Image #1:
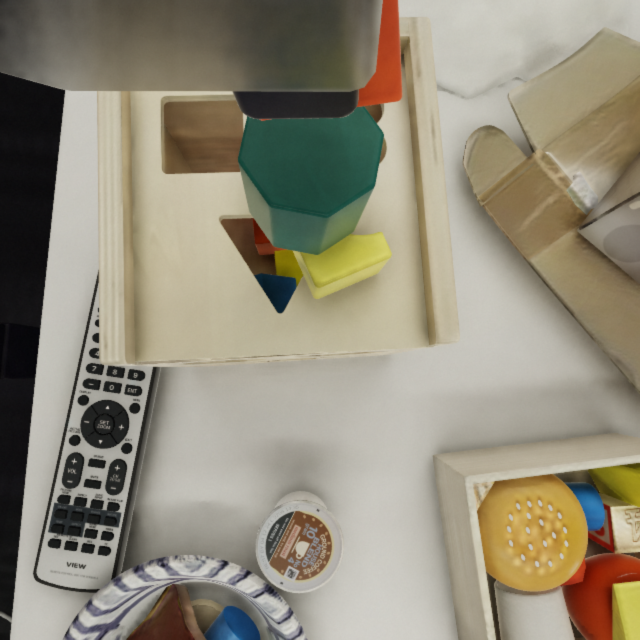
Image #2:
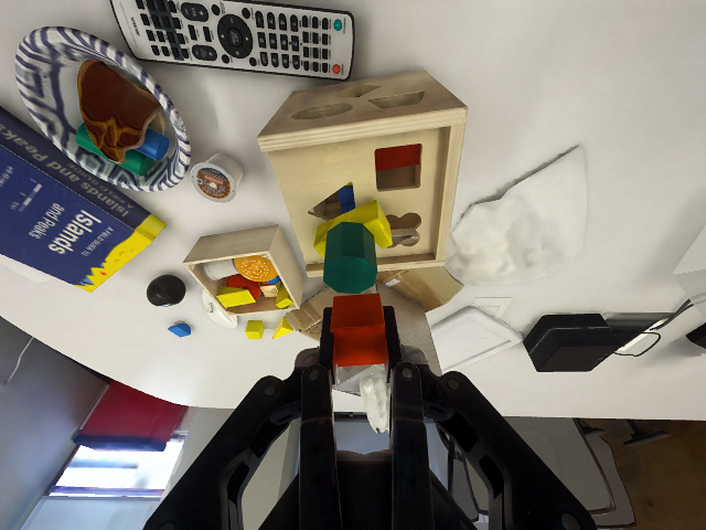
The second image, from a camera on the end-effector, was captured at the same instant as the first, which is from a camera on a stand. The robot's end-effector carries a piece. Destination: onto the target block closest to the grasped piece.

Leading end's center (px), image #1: (327,50)
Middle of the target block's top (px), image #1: (311,145)
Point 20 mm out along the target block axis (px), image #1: (313,101)
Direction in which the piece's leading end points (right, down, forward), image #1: [0.20, 0.14, 0.97]
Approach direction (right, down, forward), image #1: [-0.04, 0.11, 0.99]
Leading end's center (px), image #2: (358,312)
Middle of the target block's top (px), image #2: (349,277)
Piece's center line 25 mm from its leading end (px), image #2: (359,342)
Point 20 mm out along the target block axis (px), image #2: (349,299)
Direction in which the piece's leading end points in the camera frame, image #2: [-0.01, -0.50, 0.86]
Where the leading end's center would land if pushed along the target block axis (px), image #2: (358,279)
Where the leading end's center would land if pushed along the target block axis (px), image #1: (321,125)

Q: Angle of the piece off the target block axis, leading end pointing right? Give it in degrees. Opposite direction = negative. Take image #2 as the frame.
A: -0.9

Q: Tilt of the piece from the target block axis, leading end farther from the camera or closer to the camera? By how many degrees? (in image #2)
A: Farther, 13.8°

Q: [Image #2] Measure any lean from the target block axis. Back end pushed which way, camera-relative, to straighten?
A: Away from the camera.

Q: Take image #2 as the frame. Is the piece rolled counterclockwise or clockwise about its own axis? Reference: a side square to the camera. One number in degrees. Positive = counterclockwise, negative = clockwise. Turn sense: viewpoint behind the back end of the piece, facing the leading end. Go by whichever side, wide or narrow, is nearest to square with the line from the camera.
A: 3.0

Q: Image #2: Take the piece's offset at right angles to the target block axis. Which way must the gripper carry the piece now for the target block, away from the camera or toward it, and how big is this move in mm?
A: Toward the camera, 2.3 mm.

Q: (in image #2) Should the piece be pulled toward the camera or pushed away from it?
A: pulled
